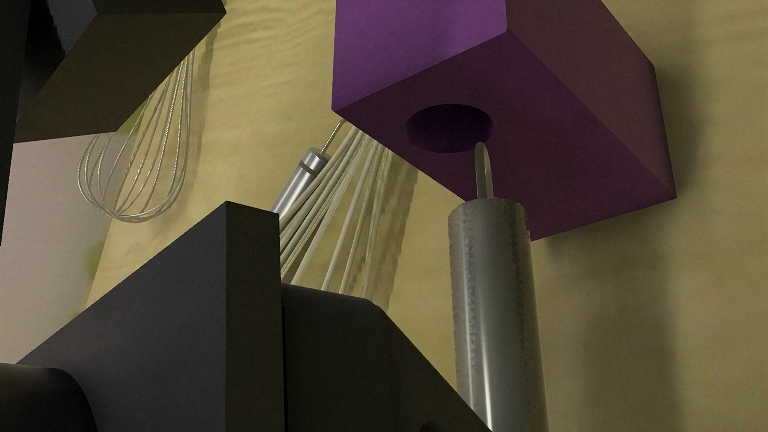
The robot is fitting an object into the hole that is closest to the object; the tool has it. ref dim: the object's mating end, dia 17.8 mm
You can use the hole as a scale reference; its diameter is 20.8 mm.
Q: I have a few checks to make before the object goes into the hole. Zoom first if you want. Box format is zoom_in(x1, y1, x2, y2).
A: zoom_in(290, 60, 660, 430)
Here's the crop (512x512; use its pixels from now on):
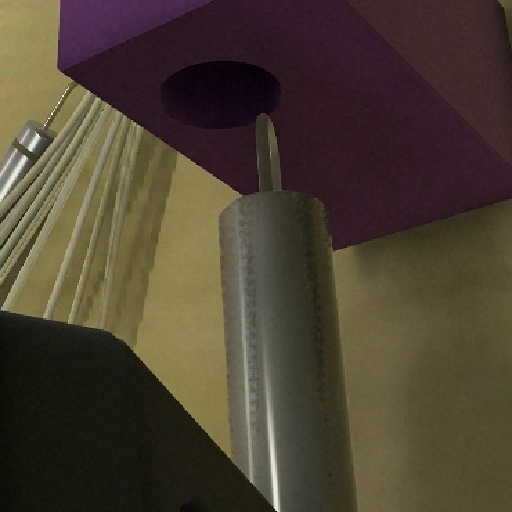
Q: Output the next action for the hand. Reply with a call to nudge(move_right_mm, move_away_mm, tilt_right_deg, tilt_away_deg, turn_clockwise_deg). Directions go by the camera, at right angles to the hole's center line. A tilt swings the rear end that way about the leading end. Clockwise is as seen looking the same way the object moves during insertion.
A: nudge(-7.4, -3.5, -1, 1, 0)
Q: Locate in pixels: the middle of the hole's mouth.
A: (220, 96)
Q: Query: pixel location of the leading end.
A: (265, 118)
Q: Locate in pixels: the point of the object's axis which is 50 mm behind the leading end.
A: (287, 402)
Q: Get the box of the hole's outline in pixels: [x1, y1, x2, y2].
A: [158, 60, 282, 128]
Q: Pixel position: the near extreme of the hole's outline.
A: (217, 60)
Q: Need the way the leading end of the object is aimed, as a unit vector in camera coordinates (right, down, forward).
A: [-0.01, -0.88, 0.47]
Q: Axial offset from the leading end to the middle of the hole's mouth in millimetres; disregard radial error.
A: 2.6 mm
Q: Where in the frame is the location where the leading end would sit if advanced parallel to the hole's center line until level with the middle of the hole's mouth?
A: (264, 105)
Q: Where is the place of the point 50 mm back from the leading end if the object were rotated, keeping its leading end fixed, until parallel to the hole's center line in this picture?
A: (280, 404)
